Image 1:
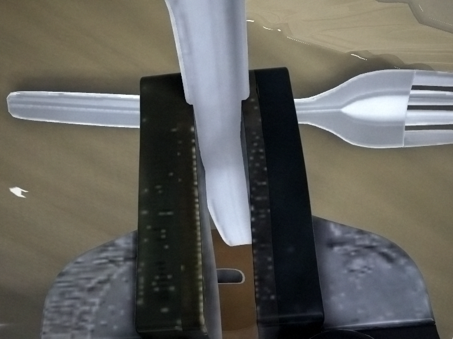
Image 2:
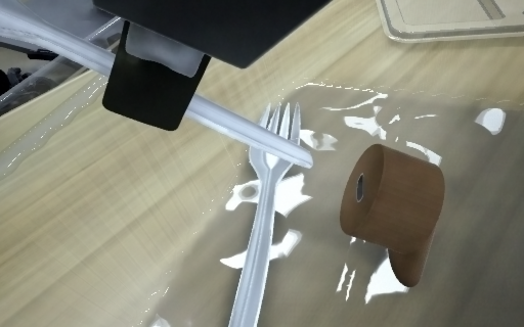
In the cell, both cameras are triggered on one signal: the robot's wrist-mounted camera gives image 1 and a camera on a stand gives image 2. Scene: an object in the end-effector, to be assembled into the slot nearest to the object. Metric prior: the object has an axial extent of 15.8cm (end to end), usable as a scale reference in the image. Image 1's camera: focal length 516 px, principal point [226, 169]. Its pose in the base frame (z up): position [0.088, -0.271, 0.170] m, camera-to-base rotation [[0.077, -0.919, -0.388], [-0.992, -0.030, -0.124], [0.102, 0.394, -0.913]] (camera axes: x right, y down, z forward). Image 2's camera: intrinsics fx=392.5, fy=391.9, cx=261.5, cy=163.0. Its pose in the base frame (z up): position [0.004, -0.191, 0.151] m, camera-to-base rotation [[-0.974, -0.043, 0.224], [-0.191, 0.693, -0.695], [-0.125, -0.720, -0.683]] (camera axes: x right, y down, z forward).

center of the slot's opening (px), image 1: [222, 276]
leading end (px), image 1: [242, 242]
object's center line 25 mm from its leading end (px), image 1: [233, 208]
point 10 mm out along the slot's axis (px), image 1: [226, 257]
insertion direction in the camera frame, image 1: [-0.11, 0.68, 0.73]
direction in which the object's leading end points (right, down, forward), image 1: [0.10, 0.43, 0.90]
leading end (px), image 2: [311, 161]
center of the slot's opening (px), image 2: [360, 188]
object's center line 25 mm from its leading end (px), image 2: [252, 135]
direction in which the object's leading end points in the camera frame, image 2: [0.84, 0.34, 0.43]
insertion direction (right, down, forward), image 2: [0.94, 0.33, 0.08]
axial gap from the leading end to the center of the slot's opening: 19.6 mm
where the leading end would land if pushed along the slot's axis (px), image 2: [362, 179]
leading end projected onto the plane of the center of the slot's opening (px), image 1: [233, 281]
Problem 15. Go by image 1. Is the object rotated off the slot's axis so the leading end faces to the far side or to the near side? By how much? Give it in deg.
20° to the far side
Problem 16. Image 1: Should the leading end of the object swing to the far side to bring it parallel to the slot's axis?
no
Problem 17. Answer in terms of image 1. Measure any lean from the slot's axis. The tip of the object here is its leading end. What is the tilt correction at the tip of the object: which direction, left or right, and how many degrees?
Left, 8°
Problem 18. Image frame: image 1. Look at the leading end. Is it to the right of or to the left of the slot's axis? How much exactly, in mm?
3.3 mm right
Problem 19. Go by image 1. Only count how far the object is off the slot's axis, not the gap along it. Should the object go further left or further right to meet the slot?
left
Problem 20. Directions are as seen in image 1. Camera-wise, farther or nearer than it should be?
Nearer
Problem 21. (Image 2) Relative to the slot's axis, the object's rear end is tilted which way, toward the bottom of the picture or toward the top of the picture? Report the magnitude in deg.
3° up
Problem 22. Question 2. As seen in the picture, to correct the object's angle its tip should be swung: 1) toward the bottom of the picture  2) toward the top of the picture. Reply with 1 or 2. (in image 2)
2
